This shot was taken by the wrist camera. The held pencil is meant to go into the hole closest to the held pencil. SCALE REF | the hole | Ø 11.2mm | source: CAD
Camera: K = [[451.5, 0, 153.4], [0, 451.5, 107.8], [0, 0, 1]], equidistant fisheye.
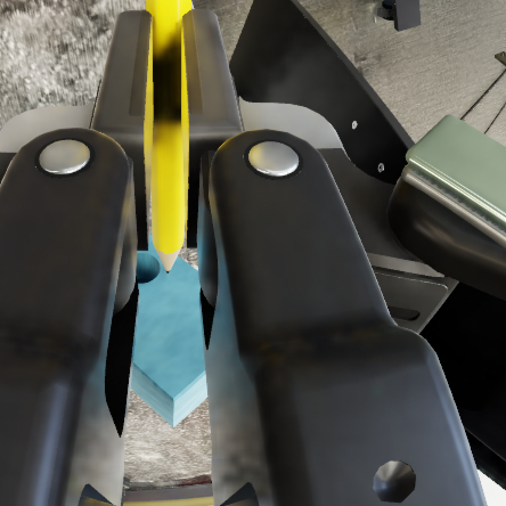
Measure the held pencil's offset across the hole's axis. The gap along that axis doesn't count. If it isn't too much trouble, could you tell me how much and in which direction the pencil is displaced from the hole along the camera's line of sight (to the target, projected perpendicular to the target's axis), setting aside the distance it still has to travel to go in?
3 mm toward the camera
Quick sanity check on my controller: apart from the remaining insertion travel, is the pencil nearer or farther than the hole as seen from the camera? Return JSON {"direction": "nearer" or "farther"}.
{"direction": "nearer"}
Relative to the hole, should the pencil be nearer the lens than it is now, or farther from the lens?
Farther
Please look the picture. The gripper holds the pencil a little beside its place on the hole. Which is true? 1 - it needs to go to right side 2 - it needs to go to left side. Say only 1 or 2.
2
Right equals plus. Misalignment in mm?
8 mm
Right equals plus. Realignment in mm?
-8 mm
